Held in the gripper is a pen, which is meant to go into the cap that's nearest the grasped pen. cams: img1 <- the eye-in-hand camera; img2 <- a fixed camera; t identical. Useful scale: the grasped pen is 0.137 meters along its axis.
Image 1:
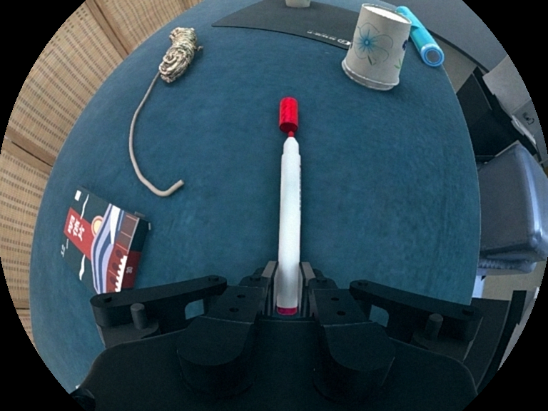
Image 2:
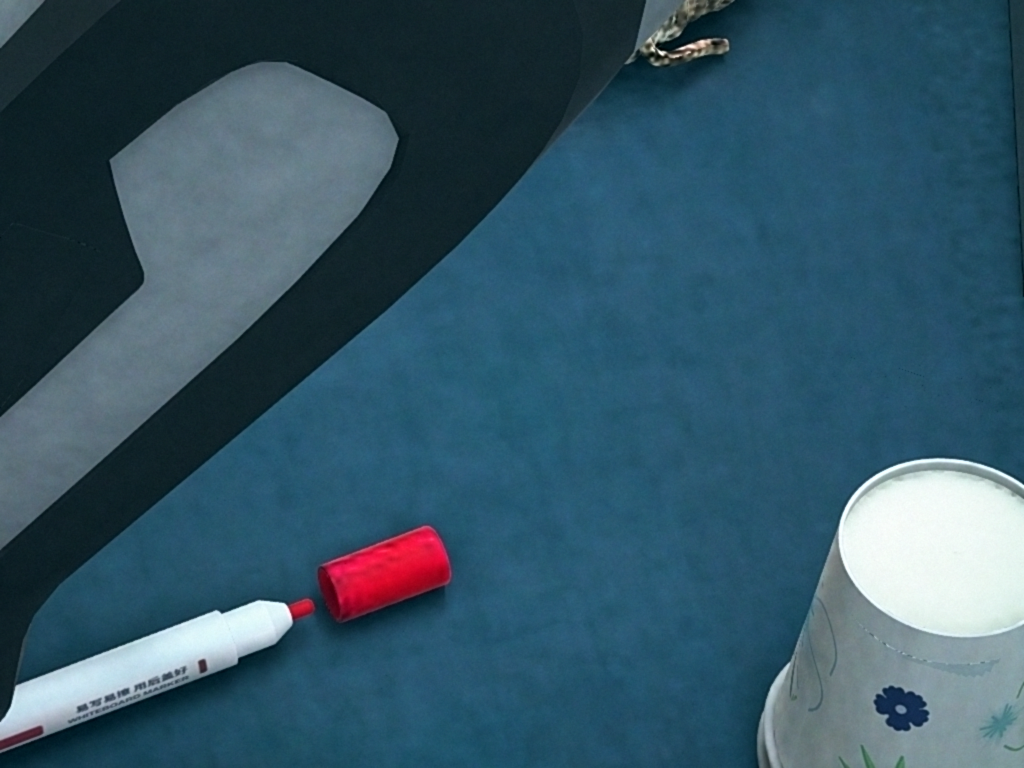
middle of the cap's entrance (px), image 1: x=288, y=128
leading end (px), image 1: x=291, y=132
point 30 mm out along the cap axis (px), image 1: x=288, y=158
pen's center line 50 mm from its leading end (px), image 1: x=290, y=188
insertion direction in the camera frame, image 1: [0.05, -0.97, 0.26]
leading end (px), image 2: x=313, y=604
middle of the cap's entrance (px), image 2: x=329, y=594
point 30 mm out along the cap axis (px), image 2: x=221, y=634
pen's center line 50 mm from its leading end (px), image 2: x=131, y=672
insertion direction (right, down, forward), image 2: [0.90, -0.32, 0.30]
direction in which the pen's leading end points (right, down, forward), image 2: [0.89, -0.32, 0.32]
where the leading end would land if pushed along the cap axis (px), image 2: x=332, y=597
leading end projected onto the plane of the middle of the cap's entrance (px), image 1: x=291, y=127
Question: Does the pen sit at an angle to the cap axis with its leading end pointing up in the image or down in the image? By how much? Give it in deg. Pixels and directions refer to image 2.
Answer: 0°
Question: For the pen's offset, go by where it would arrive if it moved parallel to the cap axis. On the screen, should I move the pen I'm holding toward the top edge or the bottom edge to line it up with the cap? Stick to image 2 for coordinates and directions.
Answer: top
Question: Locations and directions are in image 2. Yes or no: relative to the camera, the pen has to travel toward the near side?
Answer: No
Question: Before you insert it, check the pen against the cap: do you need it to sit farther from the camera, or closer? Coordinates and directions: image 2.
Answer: Farther
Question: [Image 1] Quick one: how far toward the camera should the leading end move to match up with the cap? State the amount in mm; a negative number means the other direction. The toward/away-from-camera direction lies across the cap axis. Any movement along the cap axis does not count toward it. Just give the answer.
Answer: -1.6
